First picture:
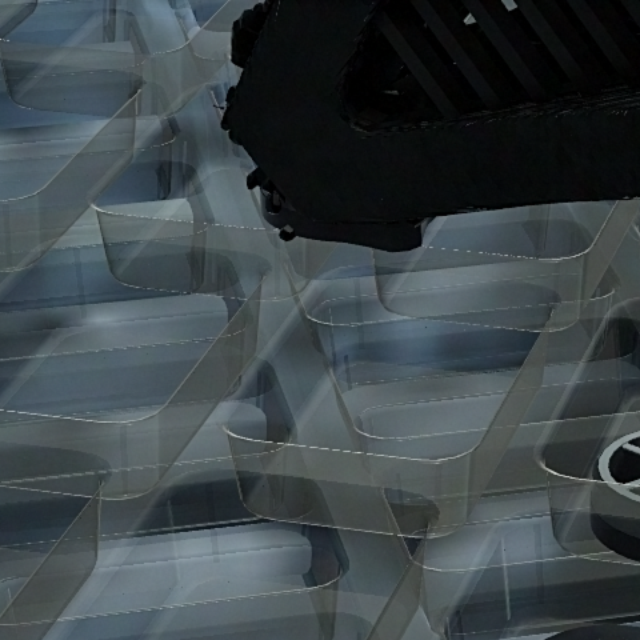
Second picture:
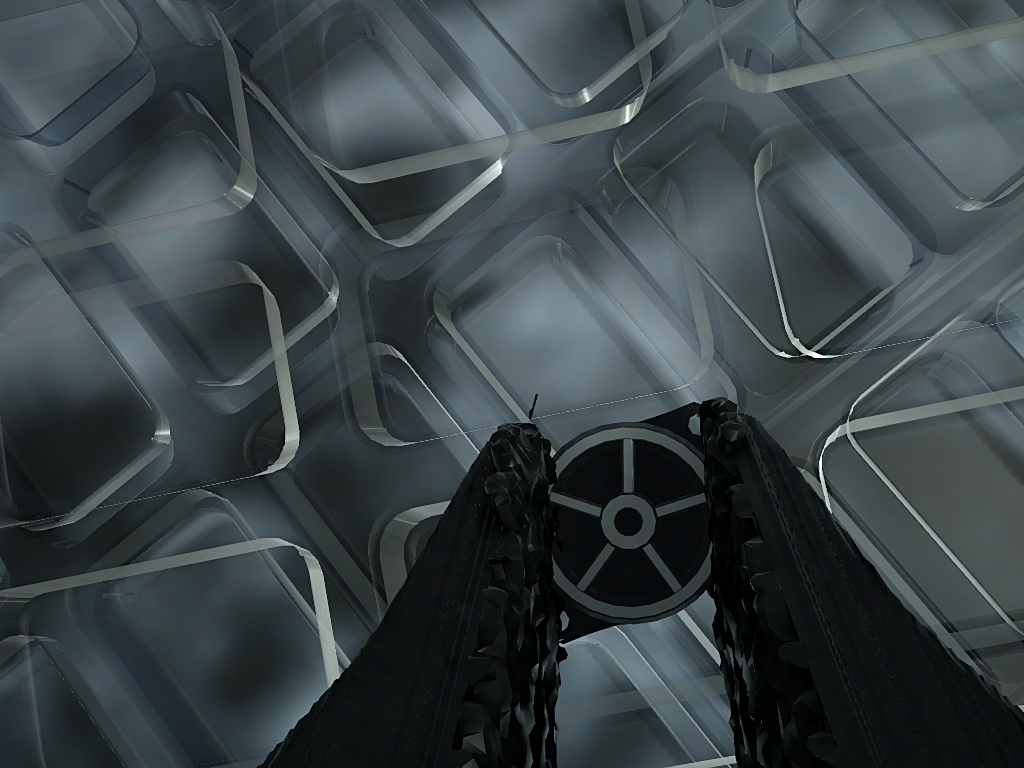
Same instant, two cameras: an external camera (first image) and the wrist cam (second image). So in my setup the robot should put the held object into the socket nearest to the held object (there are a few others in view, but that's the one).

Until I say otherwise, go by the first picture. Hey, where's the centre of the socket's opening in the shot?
(394, 357)
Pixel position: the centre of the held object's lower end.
(351, 205)
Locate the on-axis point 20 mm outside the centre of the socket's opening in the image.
(390, 180)
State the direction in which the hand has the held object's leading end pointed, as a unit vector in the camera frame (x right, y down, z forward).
[-0.01, 0.86, 0.51]
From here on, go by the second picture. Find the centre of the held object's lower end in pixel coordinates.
(629, 522)
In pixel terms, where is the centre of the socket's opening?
(574, 597)
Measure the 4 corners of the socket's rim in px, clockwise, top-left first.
(367, 514), (738, 439), (794, 685), (409, 755)
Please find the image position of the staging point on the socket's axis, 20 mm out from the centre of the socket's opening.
(560, 610)
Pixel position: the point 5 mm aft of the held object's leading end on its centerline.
(628, 521)
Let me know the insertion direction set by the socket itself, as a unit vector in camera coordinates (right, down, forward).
[0.12, 0.12, 0.99]
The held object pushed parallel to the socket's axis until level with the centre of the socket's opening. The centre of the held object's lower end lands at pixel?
(631, 522)
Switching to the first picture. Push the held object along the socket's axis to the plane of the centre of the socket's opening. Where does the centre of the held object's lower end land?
(355, 320)
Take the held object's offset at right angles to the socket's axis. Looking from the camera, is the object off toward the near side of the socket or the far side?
Far side
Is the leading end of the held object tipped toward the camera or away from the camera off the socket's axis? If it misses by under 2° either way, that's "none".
none
